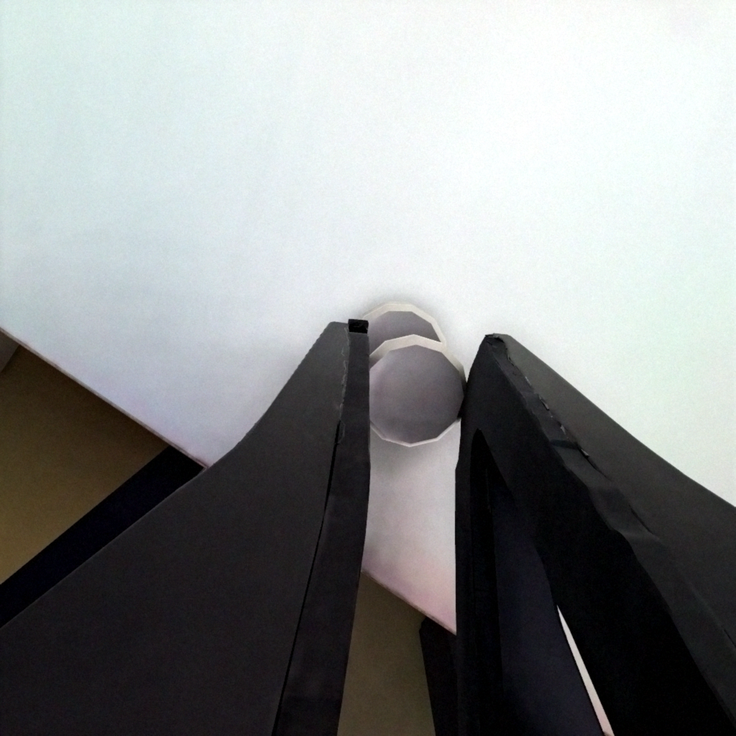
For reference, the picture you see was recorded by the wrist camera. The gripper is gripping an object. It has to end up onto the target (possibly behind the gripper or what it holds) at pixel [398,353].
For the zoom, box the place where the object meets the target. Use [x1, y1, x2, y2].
[260, 290, 530, 560]
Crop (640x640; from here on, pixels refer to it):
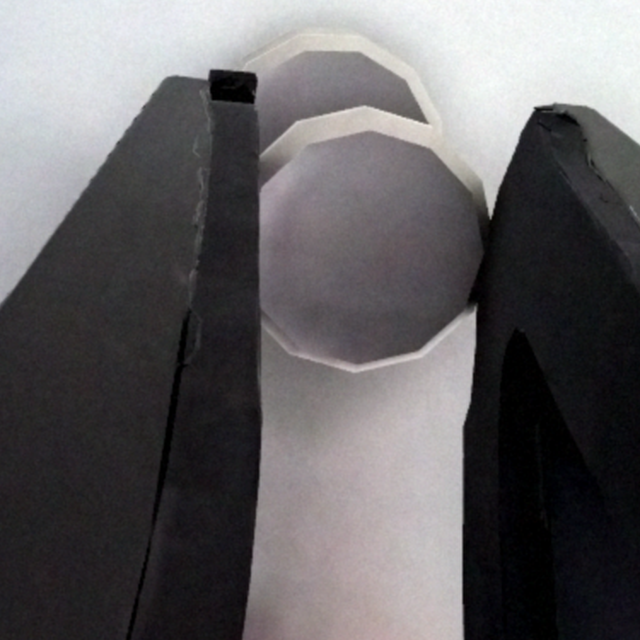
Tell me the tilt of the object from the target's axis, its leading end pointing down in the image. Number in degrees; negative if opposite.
-2
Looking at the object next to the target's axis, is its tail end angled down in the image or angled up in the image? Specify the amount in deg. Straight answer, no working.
Down, 2°
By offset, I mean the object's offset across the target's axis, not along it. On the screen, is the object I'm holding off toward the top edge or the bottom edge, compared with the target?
bottom
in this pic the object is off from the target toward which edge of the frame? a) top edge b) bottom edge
b
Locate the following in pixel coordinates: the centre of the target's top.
(329, 152)
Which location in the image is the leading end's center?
(356, 232)
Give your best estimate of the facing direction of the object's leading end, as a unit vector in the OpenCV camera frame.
[-0.03, -0.18, 0.98]
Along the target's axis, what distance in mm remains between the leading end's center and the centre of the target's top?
Unclear from nearly end-on: about 7 to 18 mm. A side view would help.
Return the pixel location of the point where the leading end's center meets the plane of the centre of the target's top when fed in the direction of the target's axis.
(346, 209)
